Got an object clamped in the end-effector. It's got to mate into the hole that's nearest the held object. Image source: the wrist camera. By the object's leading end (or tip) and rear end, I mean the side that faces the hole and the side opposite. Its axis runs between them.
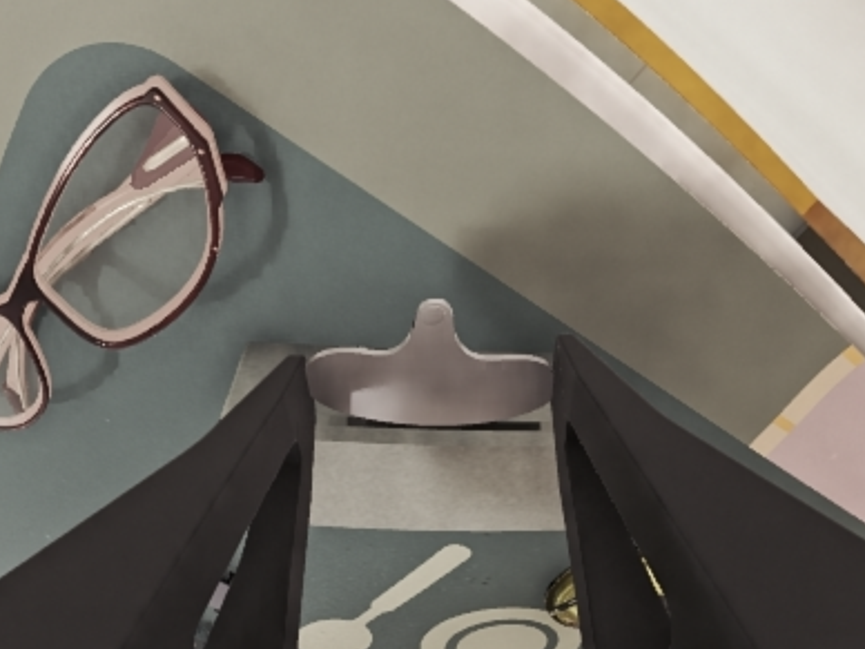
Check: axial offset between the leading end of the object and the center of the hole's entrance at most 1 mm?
no
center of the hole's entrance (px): (444, 425)
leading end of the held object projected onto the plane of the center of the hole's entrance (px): (422, 507)
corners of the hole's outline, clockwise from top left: (346, 417), (540, 422), (542, 431), (345, 426)
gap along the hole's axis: 24.1 mm
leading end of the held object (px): (426, 423)
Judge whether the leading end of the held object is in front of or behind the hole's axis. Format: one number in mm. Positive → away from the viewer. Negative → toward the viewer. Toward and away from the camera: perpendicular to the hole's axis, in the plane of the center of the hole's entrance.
-25.1
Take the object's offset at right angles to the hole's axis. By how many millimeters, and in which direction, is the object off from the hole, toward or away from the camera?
25.1 mm toward the camera
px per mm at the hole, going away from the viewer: 3.0
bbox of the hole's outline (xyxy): [345, 417, 542, 431]
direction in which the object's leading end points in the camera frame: [-0.09, 0.84, 0.53]
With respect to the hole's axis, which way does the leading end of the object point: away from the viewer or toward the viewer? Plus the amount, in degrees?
3° away
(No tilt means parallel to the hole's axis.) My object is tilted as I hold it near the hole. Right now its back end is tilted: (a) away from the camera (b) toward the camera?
b
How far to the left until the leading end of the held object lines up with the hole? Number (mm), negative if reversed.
-3.7
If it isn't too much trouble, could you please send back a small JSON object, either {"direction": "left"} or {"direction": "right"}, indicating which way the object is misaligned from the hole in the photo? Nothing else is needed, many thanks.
{"direction": "left"}
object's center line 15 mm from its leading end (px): (430, 360)
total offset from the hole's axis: 25.4 mm
